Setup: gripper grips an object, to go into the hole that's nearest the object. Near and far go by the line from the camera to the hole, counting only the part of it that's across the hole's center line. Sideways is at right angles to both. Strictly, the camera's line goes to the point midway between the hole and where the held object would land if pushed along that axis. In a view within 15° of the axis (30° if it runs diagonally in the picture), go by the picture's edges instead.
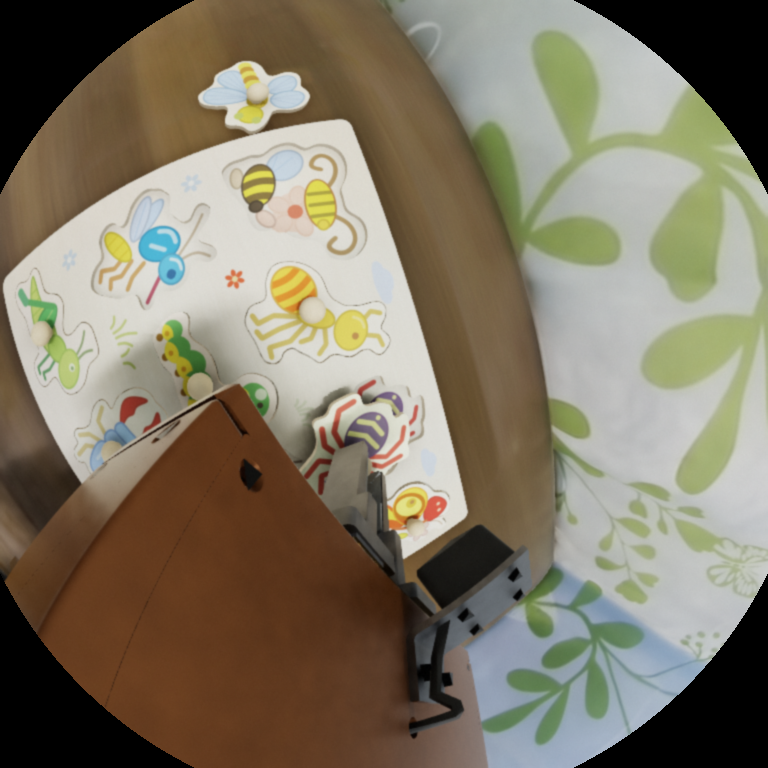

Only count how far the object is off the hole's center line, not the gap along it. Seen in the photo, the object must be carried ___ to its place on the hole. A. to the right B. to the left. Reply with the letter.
A
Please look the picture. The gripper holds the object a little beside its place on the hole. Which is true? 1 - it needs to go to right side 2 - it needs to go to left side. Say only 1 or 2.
1
